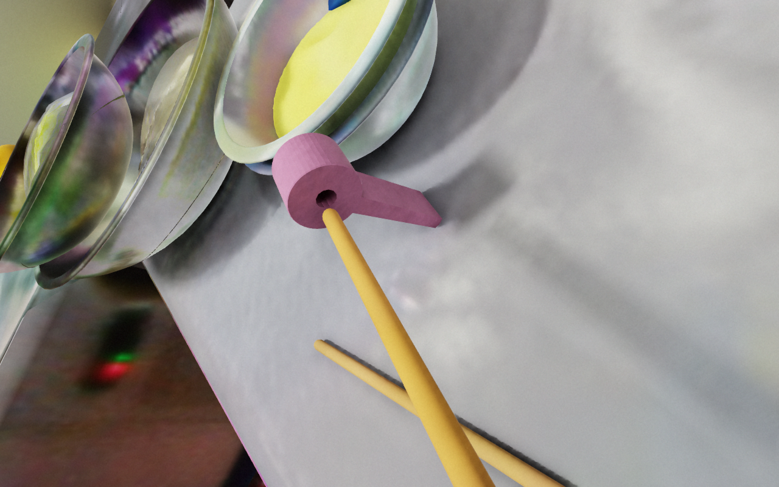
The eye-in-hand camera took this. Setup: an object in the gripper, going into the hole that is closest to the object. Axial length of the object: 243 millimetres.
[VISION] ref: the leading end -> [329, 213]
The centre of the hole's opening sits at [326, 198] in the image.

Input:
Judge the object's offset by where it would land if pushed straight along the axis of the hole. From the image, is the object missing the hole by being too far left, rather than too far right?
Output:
Yes
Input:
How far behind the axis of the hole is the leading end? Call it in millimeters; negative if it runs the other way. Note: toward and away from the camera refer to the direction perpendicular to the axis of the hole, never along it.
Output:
0.4
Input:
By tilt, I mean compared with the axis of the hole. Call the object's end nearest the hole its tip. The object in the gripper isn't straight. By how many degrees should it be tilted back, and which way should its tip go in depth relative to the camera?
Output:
9°, tip toward the camera
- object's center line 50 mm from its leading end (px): [372, 295]
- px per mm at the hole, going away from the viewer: 1.9
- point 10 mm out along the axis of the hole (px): [334, 213]
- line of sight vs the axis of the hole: 41 degrees
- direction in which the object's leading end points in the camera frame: [-0.38, -0.55, 0.74]
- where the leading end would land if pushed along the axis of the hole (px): [322, 201]
